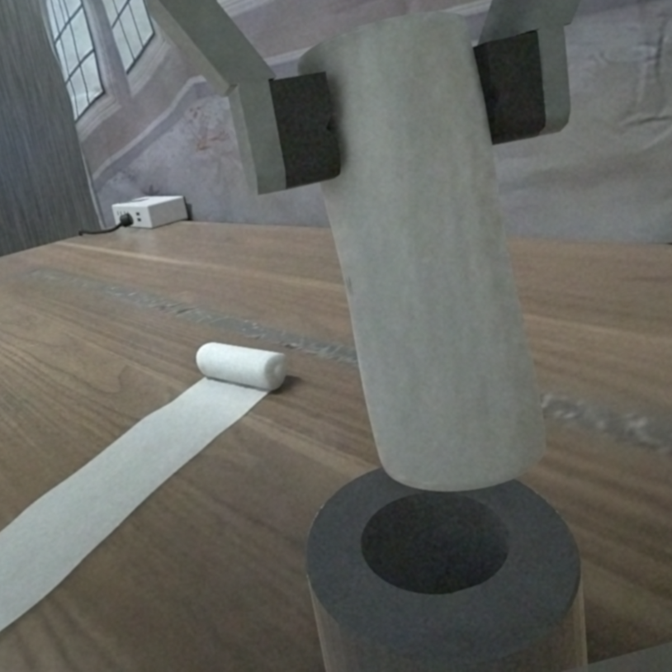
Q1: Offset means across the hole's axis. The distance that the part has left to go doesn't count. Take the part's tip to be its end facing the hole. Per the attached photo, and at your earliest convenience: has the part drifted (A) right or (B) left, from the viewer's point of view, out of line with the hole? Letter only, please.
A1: A
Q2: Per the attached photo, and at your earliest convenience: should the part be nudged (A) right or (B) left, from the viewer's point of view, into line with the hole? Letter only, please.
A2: B
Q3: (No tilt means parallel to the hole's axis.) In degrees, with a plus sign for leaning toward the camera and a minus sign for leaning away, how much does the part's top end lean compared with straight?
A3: -8°
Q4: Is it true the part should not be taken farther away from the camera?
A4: No
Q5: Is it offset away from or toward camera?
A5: Toward
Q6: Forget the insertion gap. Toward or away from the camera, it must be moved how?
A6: Away from the camera
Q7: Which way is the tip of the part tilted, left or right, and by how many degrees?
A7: Right, 4 degrees
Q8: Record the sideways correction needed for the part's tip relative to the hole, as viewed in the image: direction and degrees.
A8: Left, 4°
